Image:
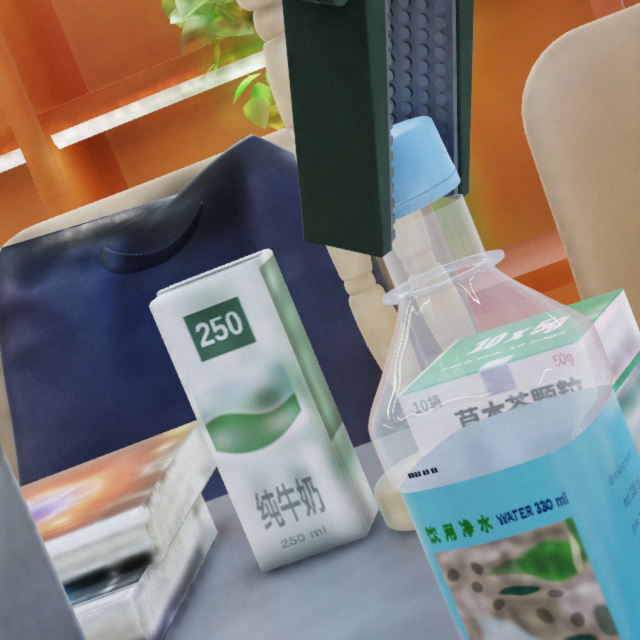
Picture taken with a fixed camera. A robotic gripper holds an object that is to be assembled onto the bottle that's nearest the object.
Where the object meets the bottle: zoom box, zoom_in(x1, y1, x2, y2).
zoom_in(290, 110, 540, 360)
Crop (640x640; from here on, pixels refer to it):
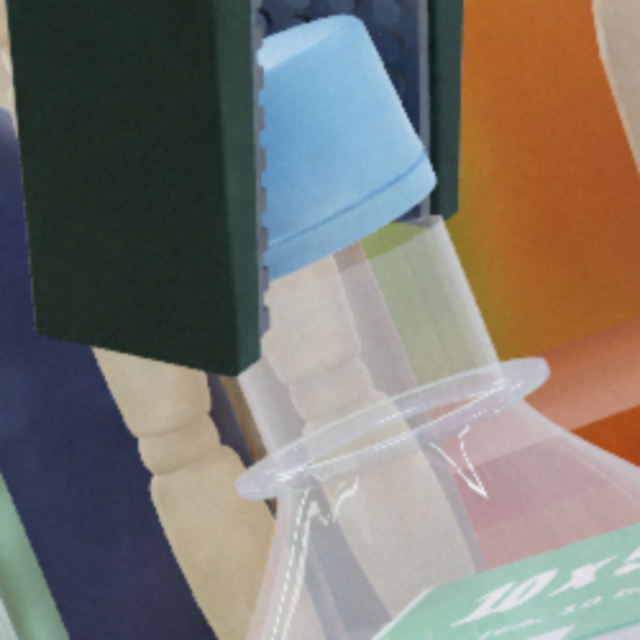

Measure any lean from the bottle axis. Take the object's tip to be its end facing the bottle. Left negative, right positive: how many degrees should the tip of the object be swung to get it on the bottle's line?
-3°

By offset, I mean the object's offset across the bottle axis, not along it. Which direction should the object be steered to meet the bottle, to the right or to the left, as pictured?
It should be steered to the right.

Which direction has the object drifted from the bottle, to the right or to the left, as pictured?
It has drifted to the left.

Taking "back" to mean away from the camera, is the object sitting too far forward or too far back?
too far back

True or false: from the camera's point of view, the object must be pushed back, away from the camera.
False

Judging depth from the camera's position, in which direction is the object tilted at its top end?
Toward the camera's position

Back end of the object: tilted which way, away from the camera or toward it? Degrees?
Toward the camera, 3°
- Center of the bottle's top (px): (388, 420)
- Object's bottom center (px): (294, 246)
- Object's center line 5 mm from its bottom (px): (274, 201)
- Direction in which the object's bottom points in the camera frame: [0.42, 0.89, 0.18]
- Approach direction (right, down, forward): [0.38, 0.92, 0.14]
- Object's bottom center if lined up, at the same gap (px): (316, 240)
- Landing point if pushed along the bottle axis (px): (366, 424)
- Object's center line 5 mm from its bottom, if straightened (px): (276, 200)
